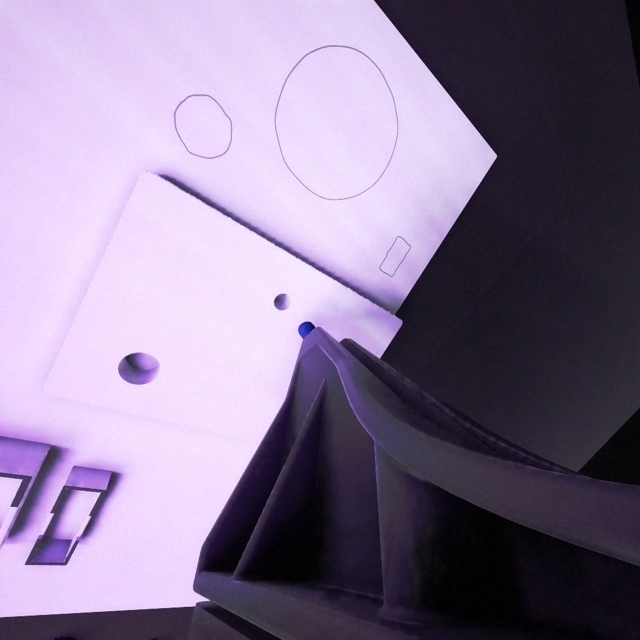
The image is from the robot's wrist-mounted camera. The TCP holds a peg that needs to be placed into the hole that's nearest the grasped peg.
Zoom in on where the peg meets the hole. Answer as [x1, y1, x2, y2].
[230, 260, 330, 360]
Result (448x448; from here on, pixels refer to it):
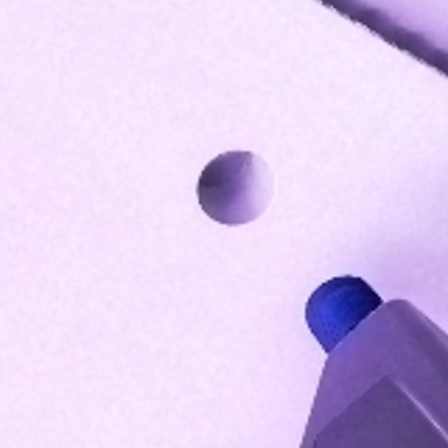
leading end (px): (339, 307)
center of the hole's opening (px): (236, 188)
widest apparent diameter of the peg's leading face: 75 px
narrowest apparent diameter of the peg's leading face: 64 px
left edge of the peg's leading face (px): (303, 313)
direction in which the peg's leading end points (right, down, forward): [-0.35, -0.37, 0.86]
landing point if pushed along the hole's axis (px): (293, 247)
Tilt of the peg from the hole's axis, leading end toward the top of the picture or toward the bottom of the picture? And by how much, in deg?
up, 1°
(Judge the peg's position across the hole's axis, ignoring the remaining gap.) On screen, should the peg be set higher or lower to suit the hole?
higher
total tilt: 1°
